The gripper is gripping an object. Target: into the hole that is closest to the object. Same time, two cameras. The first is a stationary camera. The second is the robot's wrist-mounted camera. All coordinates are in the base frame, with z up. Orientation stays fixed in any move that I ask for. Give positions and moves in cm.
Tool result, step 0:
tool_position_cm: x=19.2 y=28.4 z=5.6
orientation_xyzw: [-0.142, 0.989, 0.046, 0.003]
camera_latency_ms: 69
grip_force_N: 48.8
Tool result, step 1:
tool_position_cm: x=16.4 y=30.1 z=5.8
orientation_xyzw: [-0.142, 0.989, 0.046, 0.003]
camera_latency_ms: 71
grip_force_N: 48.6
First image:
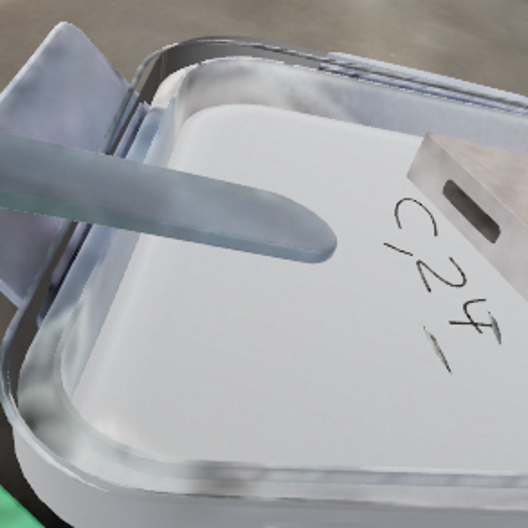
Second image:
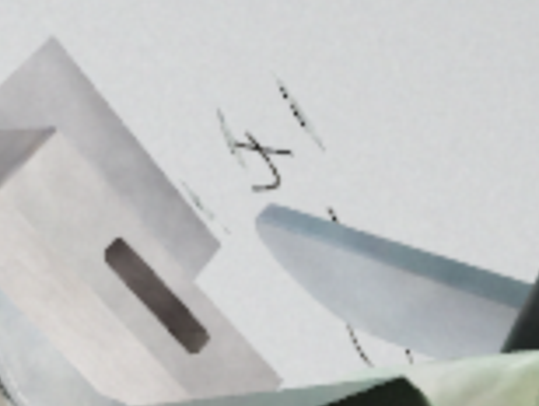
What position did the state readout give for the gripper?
x=16.4 y=30.1 z=5.8

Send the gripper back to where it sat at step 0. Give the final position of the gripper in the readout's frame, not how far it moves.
x=19.2 y=28.4 z=5.6
